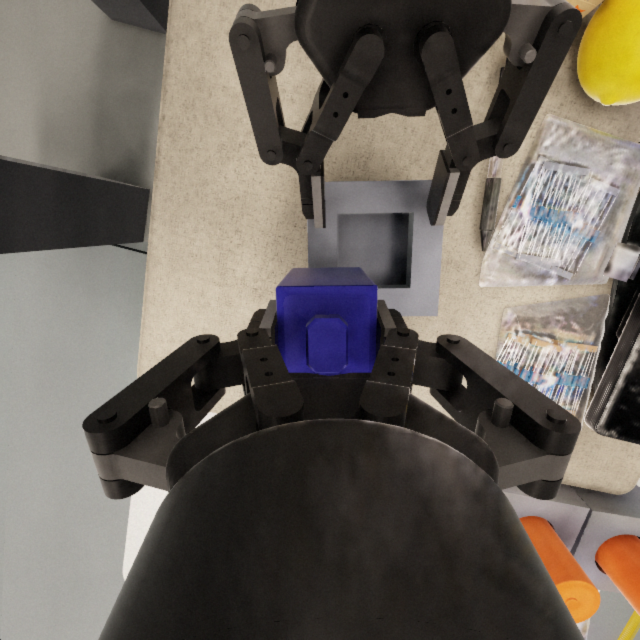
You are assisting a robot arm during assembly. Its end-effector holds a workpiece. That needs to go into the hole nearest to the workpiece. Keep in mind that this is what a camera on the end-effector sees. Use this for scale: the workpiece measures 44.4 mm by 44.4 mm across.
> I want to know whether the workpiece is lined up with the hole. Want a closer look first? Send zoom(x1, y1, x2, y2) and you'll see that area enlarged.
zoom(200, 180, 450, 430)
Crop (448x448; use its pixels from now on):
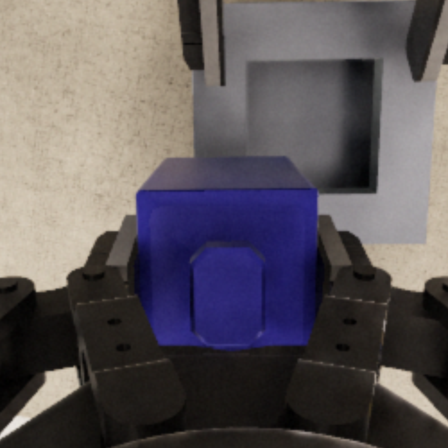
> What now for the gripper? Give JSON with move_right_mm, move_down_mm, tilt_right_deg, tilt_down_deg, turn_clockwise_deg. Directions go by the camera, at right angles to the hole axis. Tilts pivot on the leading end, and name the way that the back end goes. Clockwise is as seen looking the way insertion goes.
{"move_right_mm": 31.5, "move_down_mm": -31.2, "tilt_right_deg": -1, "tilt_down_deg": 0, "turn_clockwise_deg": 0}
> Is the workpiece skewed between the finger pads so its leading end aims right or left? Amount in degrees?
1 degree right
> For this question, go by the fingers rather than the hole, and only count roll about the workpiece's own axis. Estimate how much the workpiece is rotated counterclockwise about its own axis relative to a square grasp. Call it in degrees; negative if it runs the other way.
1
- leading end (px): (226, 218)
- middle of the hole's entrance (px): (313, 128)
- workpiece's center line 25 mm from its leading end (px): (226, 232)
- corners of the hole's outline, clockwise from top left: (245, 59), (383, 57), (377, 194), (245, 195)
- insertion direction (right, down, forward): [0.03, -0.25, 0.97]
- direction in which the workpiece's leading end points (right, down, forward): [0.01, -0.24, 0.97]
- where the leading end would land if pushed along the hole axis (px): (227, 211)
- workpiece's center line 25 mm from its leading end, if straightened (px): (225, 233)
